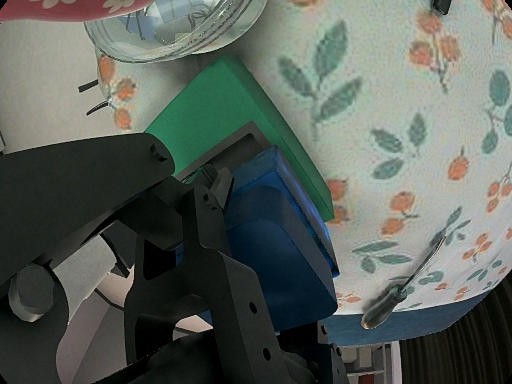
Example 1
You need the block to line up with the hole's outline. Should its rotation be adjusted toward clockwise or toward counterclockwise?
It should be adjusted toward counterclockwise.
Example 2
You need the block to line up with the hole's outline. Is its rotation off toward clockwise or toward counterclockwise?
It's off toward clockwise.
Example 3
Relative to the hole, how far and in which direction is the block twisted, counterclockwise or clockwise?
It's twisted 2° clockwise.
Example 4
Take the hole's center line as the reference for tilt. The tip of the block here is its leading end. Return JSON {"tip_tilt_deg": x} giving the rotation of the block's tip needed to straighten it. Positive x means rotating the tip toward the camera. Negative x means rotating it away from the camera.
{"tip_tilt_deg": 11}
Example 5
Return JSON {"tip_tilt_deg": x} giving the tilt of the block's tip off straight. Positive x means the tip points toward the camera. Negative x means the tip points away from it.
{"tip_tilt_deg": -11}
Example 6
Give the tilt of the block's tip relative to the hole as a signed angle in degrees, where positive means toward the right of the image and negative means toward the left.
-2°
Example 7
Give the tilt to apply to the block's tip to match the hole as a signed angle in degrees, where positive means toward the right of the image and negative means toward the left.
+2°
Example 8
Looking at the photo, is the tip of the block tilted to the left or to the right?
To the left.
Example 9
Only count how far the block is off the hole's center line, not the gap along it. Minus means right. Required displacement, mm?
13.6 mm
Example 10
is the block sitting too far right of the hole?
yes
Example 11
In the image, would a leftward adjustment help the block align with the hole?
Yes
